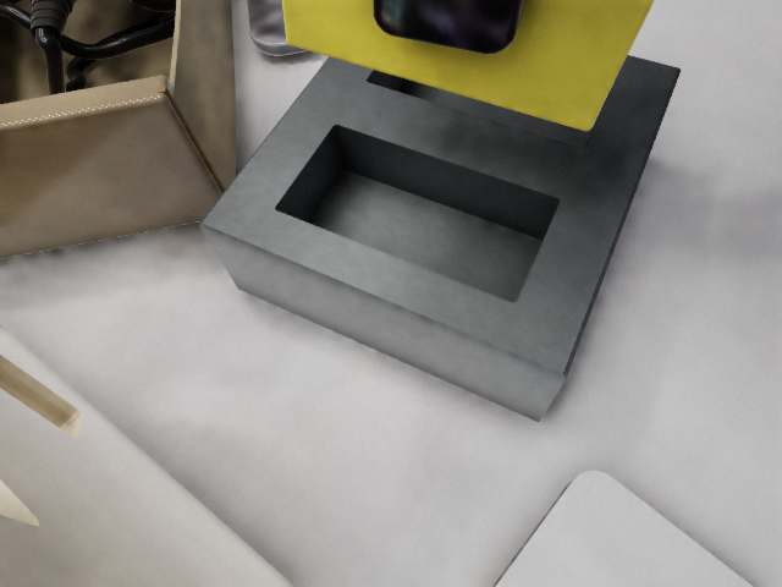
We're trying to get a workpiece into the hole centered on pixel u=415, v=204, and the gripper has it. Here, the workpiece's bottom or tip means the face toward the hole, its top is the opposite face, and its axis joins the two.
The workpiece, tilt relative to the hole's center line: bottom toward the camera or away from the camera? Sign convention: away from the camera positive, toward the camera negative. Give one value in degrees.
-1.5

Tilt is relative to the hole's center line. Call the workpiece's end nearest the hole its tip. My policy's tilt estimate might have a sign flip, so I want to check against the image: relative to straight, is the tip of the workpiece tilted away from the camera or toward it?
The tip is tilted toward the camera.

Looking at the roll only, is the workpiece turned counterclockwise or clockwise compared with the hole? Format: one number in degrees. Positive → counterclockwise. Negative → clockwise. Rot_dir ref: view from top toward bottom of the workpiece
+7.0

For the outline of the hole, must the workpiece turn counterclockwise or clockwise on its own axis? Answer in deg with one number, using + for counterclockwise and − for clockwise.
-7.0

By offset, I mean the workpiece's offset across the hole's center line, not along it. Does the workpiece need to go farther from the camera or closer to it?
Closer to the camera, by 14.9 mm.

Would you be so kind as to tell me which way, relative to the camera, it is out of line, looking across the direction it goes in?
Away from the camera

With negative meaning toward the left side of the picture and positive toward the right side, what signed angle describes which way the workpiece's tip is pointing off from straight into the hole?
-6.9°

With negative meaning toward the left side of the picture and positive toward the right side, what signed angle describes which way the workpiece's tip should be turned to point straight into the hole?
+6.9°
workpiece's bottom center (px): [453, 43]
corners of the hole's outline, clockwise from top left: [334, 123], [561, 199], [515, 303], [273, 209]
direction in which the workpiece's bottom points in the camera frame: [-0.06, 0.49, 0.87]
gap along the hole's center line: 31.2 mm
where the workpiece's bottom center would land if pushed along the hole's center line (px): [448, 154]
